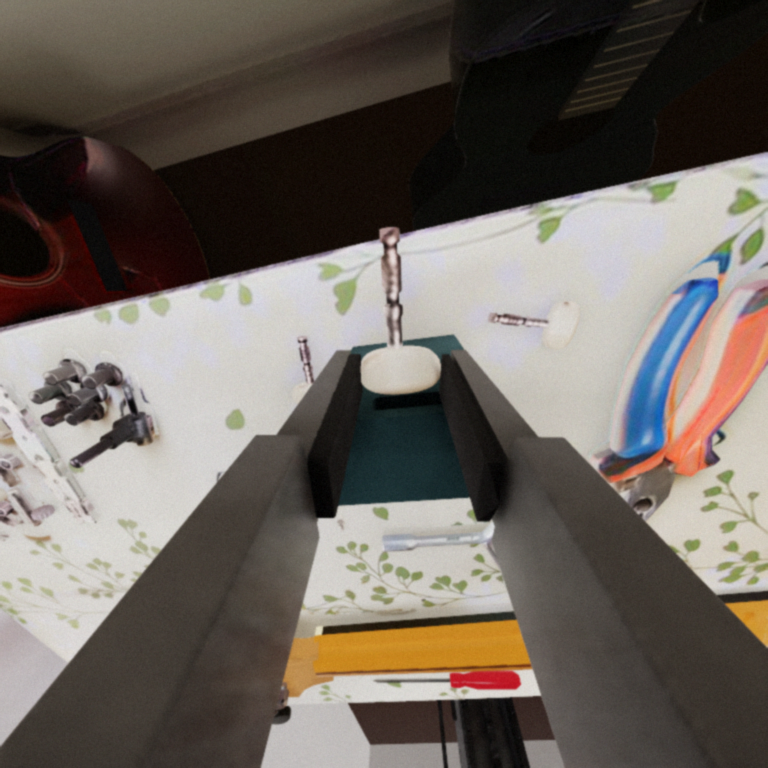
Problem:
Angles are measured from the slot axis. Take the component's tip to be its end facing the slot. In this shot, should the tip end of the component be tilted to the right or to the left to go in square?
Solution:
It should be tilted to the right.
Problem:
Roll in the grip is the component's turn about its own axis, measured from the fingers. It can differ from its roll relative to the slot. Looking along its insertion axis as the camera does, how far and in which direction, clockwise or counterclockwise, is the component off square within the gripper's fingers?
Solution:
It's 6.1° counterclockwise off square in the fingers.
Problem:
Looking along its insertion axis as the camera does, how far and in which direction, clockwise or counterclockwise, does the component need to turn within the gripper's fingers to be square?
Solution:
It needs to turn 6.1° clockwise in the fingers.
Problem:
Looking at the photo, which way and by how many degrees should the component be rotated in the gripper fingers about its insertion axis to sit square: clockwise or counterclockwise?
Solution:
clockwise, 6.1°
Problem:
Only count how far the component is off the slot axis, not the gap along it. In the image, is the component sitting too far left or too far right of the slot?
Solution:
Left
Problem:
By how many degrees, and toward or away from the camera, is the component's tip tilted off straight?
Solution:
4.9 degrees, toward the camera.
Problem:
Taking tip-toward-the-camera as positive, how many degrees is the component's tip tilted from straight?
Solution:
4.9 degrees
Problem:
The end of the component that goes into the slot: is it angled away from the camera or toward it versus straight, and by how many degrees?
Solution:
Toward the camera, 4.9°
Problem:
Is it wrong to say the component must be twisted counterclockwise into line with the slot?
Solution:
Yes
